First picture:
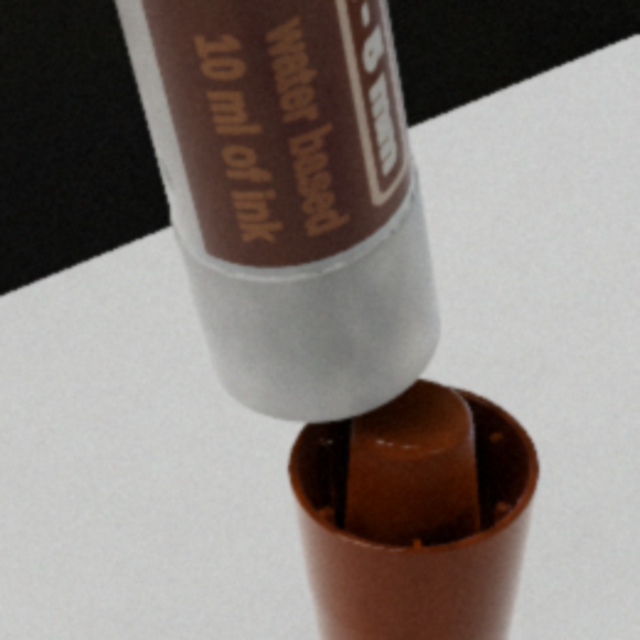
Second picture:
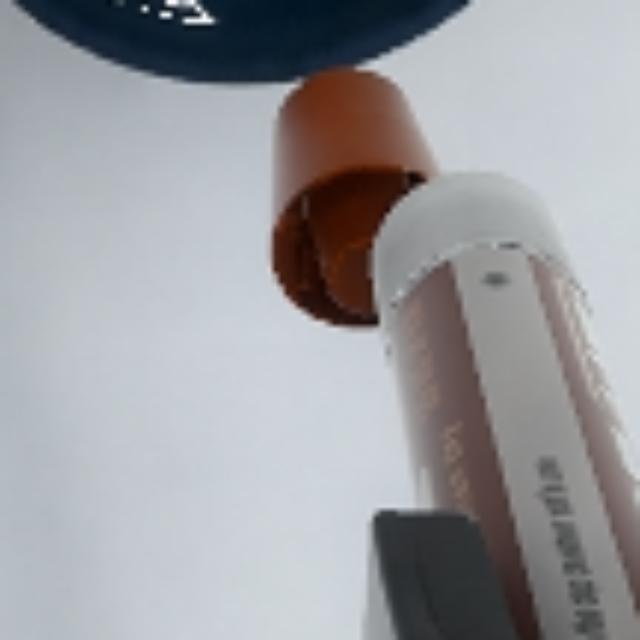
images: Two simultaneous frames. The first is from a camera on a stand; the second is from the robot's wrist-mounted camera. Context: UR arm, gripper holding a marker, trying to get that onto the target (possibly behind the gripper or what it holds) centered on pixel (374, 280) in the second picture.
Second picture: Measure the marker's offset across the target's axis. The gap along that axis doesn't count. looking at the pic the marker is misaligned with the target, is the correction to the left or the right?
to the left

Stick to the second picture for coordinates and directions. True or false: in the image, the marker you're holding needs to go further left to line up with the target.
True

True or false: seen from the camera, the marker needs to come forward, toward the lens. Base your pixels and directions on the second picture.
False

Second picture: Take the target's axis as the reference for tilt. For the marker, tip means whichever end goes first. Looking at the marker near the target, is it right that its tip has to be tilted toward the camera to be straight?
Yes
